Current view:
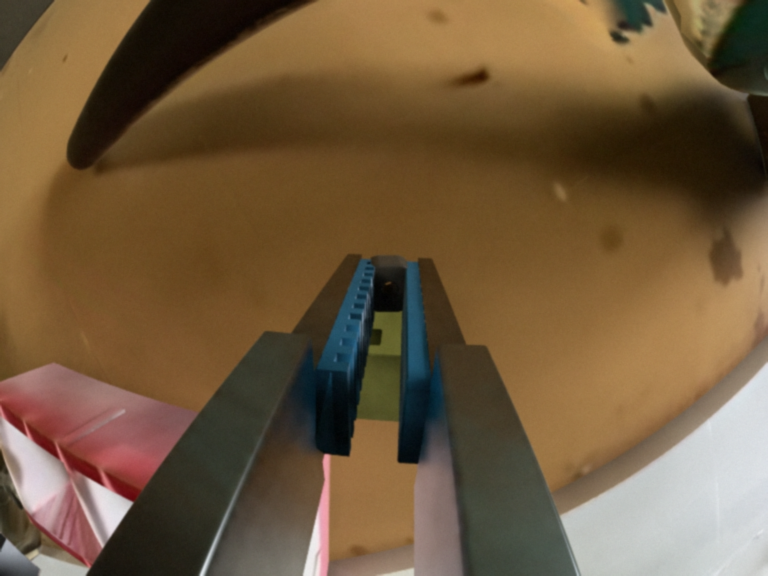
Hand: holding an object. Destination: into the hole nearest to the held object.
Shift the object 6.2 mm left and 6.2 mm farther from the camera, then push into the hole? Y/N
No. Swing the object's back end 2° closer to the camera, pivoting on its leading end. Turn it 8° clockwise, as seen from its back end. Then make that move, and slide it straight in.

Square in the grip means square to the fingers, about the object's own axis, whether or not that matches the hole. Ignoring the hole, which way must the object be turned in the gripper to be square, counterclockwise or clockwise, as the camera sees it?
It must be turned clockwise in the gripper.

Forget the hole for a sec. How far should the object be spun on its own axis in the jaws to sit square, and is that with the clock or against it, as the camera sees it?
8 degrees with the clock

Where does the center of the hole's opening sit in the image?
(363, 336)

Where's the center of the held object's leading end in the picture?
(386, 305)

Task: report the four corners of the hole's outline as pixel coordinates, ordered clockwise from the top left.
(347, 326), (382, 329), (380, 345), (343, 342)

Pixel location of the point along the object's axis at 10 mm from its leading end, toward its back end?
(388, 269)

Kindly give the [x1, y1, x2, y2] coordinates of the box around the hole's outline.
[343, 326, 382, 345]

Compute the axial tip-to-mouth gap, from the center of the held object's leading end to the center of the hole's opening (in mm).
14.0 mm

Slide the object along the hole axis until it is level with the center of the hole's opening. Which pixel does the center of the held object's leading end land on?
(385, 349)

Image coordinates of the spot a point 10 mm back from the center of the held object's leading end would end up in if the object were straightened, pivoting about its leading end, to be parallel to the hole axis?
(388, 269)
